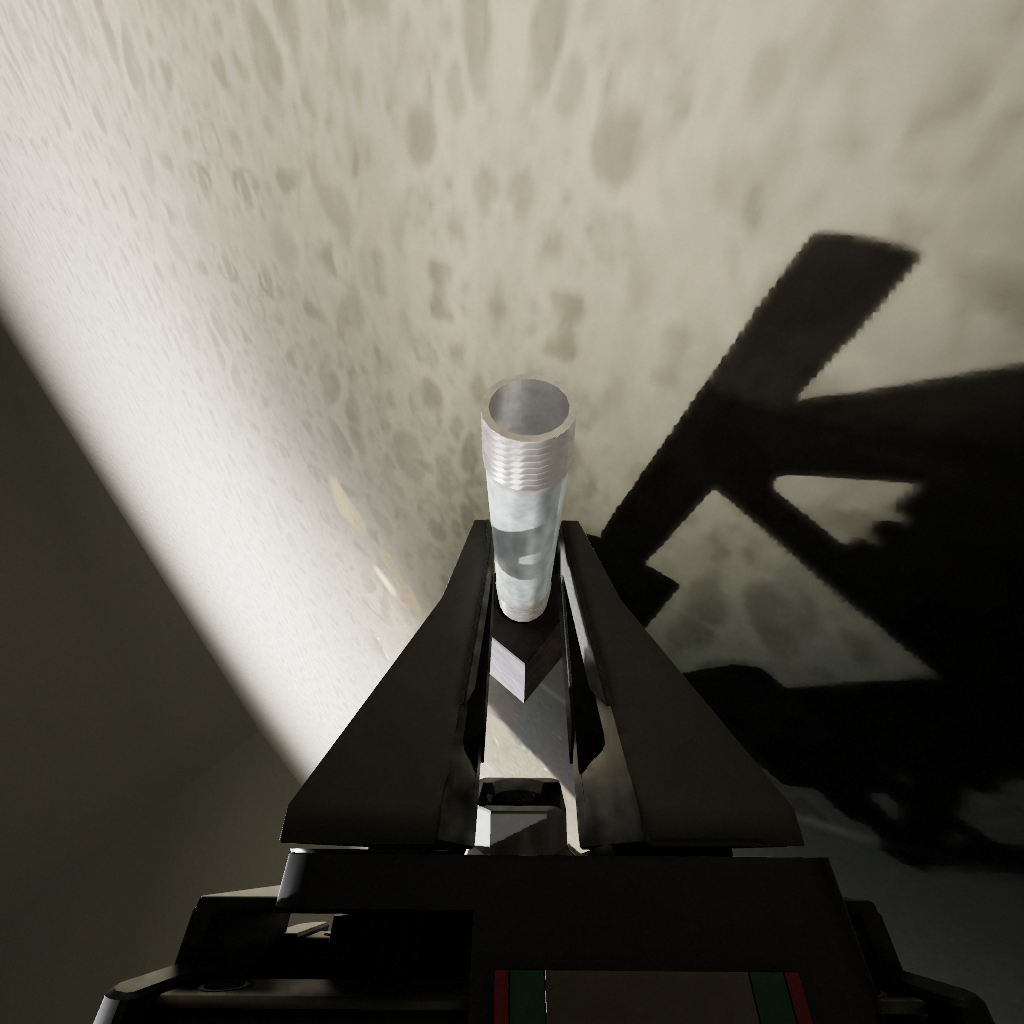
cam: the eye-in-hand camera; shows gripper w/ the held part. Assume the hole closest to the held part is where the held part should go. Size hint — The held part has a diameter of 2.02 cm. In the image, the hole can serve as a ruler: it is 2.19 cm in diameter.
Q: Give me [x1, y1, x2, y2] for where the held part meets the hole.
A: [420, 440, 640, 660]
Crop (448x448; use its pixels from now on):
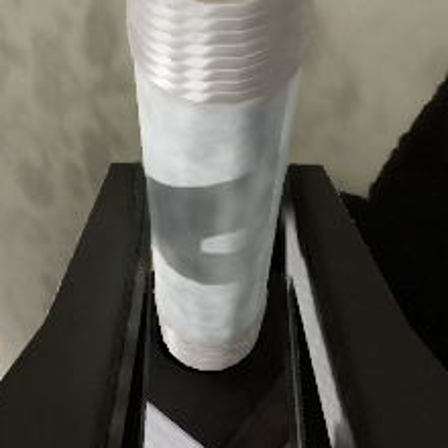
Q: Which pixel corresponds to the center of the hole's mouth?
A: x=207, y=321
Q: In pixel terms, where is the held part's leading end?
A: x=209, y=322
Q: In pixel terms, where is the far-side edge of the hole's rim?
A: x=208, y=273
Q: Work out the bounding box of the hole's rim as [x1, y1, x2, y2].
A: [152, 273, 262, 373]
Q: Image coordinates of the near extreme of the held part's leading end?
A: x=209, y=371
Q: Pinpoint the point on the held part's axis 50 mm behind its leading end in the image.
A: x=214, y=190
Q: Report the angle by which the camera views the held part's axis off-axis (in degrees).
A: 22 degrees
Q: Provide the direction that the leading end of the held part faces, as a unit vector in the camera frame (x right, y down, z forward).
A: [0.01, 0.55, 0.84]
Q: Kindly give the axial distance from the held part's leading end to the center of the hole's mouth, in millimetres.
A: 2.8 mm
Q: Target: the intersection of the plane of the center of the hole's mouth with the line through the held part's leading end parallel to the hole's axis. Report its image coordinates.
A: x=209, y=329
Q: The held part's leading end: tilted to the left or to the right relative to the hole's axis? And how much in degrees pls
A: 0 degrees
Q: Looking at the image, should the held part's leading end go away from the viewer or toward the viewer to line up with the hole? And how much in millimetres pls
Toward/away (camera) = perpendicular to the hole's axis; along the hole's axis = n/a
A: Away, 1.6 mm
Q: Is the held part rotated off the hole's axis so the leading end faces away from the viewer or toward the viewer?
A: Away
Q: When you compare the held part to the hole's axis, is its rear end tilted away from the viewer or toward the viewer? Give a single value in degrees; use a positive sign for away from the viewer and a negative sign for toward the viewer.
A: -6
